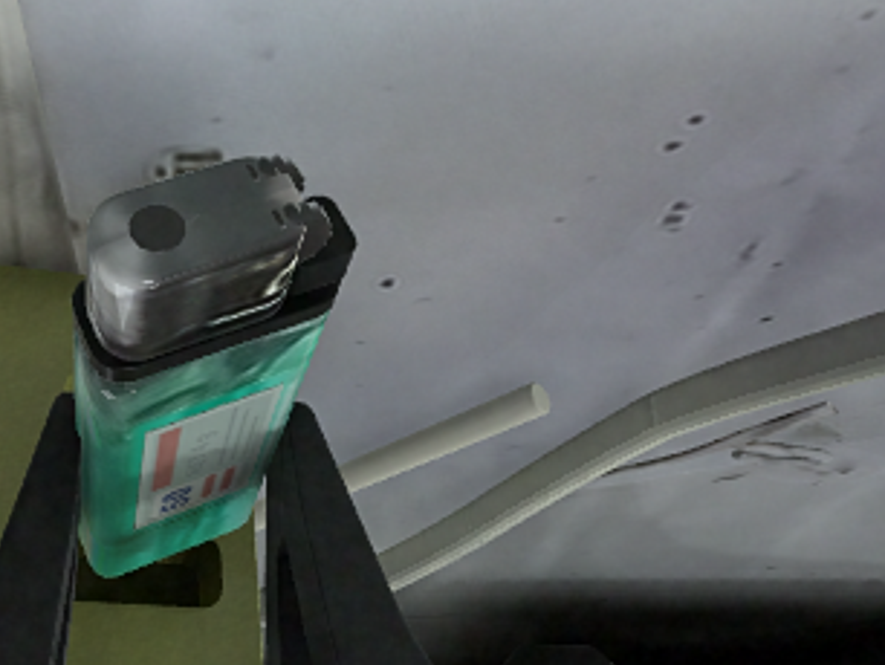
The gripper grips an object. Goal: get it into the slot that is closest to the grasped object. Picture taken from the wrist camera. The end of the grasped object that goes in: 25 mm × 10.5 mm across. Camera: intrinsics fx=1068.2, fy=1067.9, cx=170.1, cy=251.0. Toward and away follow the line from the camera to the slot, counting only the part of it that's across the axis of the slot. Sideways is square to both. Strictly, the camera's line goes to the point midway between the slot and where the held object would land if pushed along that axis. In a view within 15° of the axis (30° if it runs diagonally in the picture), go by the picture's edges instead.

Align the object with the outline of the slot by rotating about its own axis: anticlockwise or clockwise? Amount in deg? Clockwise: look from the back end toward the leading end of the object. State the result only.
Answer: clockwise, 22°
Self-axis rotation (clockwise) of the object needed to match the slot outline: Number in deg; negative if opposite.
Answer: 22
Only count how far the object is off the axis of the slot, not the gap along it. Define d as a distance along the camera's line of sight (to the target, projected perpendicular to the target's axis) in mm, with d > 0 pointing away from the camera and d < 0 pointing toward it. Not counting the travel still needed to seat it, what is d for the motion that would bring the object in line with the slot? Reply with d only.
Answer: -2
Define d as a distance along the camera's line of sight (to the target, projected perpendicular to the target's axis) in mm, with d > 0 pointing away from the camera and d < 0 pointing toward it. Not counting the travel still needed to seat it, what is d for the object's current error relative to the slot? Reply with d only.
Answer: 2
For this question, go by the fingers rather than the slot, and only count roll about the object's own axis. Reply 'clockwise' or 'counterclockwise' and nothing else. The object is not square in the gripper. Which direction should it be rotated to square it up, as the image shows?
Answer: clockwise
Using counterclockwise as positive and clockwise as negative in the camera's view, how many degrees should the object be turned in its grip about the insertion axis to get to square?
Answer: -24°
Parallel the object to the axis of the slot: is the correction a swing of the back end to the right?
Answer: yes
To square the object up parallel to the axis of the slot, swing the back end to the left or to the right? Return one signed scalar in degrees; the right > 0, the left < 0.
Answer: 7
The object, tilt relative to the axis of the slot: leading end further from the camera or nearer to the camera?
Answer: further
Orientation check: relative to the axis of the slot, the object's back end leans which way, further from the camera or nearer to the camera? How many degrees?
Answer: nearer, 6°
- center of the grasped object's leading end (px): (164, 520)
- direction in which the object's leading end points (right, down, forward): [-0.07, 0.54, 0.84]
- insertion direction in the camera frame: [-0.22, 0.56, 0.80]
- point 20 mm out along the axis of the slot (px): (169, 520)
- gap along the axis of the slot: 15 mm
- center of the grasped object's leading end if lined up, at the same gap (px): (161, 532)
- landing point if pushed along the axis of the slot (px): (143, 554)
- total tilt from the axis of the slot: 9°
